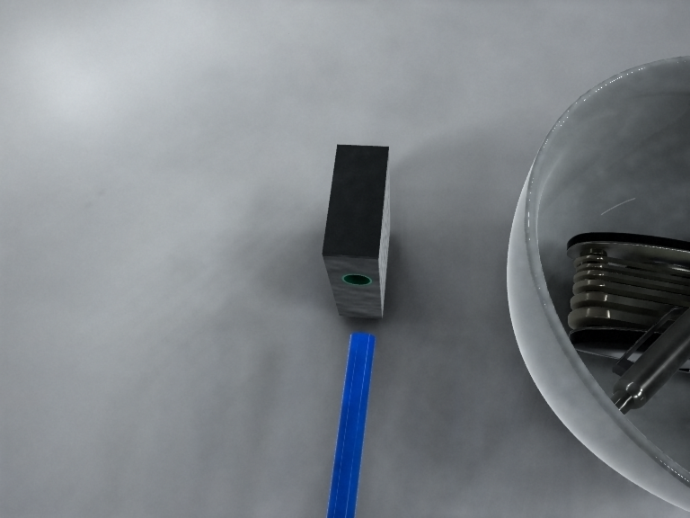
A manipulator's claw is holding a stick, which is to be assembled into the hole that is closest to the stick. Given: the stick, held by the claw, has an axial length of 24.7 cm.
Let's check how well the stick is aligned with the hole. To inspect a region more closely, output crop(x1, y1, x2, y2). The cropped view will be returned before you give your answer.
crop(300, 270, 480, 450)
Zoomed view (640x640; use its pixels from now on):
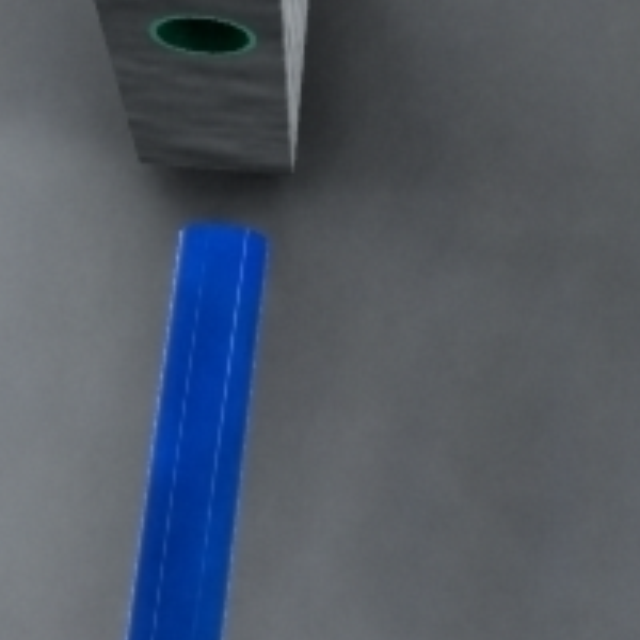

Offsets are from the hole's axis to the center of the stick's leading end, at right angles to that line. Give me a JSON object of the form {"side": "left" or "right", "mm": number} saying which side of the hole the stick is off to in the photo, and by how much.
{"side": "right", "mm": 4.0}

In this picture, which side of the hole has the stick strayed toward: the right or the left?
It has strayed toward the right.

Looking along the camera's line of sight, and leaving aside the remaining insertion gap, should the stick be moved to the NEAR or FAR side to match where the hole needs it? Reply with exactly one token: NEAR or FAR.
FAR

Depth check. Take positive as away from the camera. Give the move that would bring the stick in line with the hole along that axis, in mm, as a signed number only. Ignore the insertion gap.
+3.5

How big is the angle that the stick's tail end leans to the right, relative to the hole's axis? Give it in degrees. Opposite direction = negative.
-1
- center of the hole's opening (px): x=202, y=35
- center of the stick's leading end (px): x=224, y=237
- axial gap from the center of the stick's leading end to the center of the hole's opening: 20.8 mm
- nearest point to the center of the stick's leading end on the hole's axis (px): x=180, y=242
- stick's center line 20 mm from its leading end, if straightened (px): x=202, y=459
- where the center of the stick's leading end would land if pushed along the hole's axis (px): x=245, y=26
